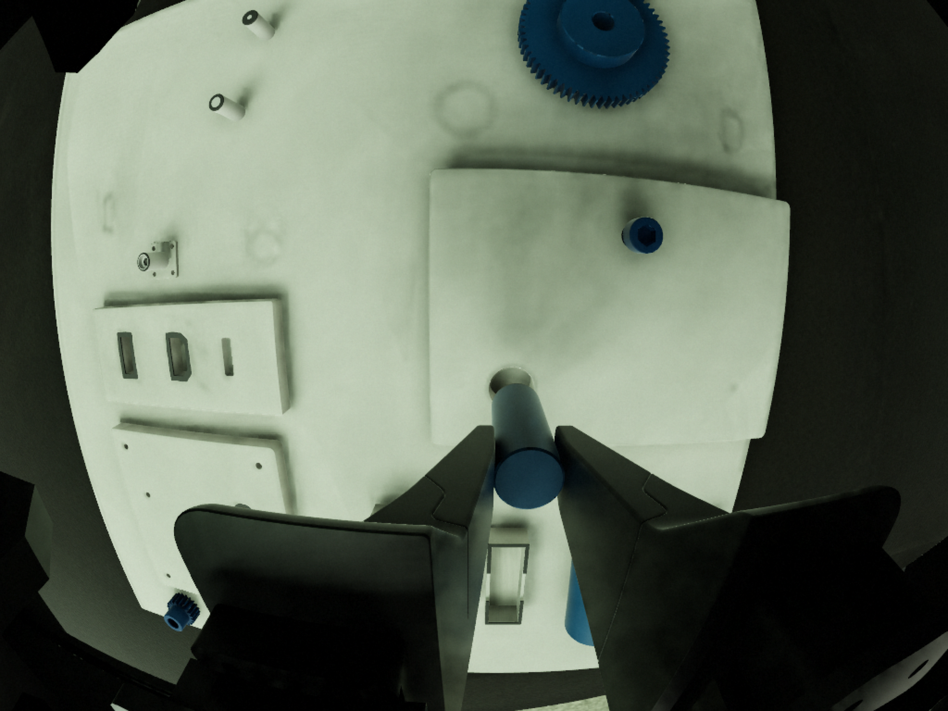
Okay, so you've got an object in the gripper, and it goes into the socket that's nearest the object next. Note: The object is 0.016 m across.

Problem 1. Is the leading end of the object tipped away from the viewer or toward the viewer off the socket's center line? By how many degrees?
0 degrees

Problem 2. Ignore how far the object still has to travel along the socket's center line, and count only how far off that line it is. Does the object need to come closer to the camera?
No.

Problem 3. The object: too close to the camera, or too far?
Too close

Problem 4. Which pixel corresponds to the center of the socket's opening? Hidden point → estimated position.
(511, 388)

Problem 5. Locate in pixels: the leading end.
(516, 406)

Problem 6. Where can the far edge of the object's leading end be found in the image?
(520, 428)

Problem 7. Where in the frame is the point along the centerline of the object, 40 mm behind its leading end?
(526, 461)

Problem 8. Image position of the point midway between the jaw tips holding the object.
(520, 445)

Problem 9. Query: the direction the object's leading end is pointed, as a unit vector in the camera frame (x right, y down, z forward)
[0.03, -0.22, 0.97]

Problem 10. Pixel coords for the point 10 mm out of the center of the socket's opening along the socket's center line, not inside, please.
(513, 397)

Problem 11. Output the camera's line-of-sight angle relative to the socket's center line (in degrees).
18 degrees

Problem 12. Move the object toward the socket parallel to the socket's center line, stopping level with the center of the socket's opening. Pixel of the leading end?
(511, 384)

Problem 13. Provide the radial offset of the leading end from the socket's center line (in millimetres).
1.8 mm
